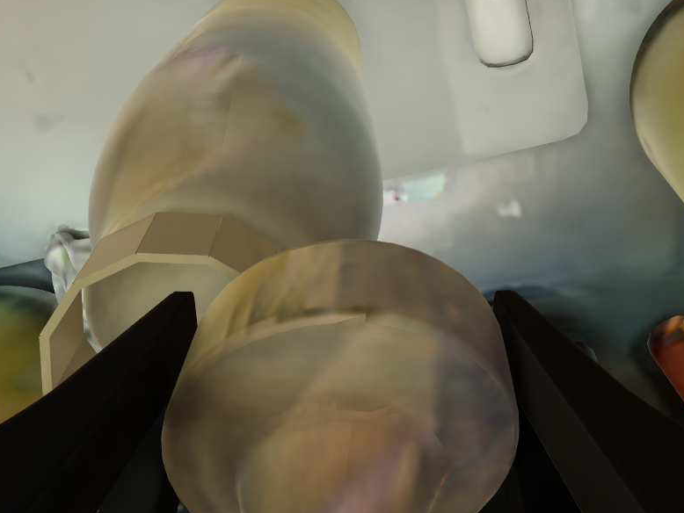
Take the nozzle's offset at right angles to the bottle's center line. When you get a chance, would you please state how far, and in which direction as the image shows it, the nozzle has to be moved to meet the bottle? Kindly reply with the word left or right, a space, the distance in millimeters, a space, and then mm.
left 25 mm
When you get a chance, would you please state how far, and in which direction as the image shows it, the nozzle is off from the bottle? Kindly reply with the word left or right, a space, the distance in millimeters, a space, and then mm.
right 25 mm
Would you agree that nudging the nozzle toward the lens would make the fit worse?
Yes
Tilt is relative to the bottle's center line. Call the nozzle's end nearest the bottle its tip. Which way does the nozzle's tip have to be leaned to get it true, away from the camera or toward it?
Away
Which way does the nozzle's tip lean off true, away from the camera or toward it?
Toward
